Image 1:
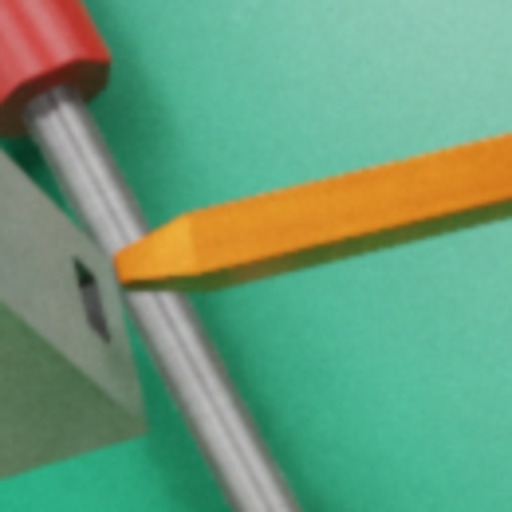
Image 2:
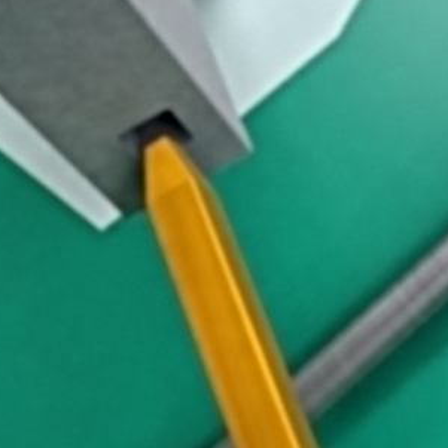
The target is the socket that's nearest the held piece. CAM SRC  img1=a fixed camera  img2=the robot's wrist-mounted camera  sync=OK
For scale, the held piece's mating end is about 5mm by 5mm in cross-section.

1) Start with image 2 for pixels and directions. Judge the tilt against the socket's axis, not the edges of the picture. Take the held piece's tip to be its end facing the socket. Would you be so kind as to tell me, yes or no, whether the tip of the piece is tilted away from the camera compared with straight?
No

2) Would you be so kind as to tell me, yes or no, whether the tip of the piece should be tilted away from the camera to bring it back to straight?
Yes

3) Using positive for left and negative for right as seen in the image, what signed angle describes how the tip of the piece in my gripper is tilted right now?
2°

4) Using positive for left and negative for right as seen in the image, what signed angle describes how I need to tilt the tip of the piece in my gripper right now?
-2°

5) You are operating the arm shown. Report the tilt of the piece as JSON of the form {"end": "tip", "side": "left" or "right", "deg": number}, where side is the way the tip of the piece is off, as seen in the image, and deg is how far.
{"end": "tip", "side": "left", "deg": 2}

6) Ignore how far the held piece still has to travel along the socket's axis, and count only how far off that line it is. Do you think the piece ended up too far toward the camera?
Yes

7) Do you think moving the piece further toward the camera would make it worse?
Yes

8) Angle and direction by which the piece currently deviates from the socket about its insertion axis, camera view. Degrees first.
5° counterclockwise

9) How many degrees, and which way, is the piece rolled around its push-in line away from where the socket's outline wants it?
5° counterclockwise.
